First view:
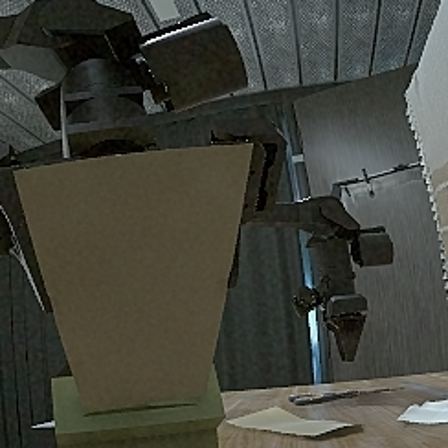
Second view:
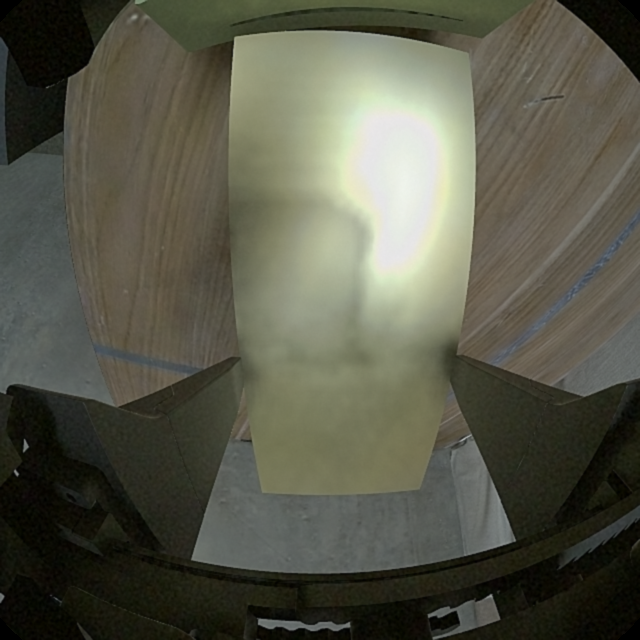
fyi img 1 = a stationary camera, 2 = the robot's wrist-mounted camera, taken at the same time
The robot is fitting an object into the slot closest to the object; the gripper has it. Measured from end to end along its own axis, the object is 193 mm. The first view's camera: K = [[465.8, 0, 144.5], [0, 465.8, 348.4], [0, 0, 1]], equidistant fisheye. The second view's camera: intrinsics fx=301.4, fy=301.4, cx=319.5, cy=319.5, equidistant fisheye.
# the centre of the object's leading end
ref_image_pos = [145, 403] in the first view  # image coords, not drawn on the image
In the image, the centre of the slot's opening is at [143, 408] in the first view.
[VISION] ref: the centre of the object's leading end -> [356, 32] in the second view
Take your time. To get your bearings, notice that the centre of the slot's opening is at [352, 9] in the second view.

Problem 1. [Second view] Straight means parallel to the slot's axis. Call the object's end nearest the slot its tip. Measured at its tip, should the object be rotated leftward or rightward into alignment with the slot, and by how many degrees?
Leftward, 5.8°
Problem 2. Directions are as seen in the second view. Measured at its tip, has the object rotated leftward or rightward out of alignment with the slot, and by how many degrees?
Rightward, 5.8°
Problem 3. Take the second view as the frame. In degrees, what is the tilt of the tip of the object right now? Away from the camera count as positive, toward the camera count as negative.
+5.2°
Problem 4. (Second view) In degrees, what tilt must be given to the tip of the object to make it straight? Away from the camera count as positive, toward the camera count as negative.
-5.2°
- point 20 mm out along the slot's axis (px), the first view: [147, 397]
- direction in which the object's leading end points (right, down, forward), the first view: [0.02, 0.52, 0.85]
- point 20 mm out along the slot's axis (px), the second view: [360, 54]
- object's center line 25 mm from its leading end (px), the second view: [358, 92]
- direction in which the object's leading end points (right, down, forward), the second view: [0.00, -0.94, -0.35]
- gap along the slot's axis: 10.3 mm
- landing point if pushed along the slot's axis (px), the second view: [352, 10]
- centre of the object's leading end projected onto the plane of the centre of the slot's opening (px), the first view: [144, 409]
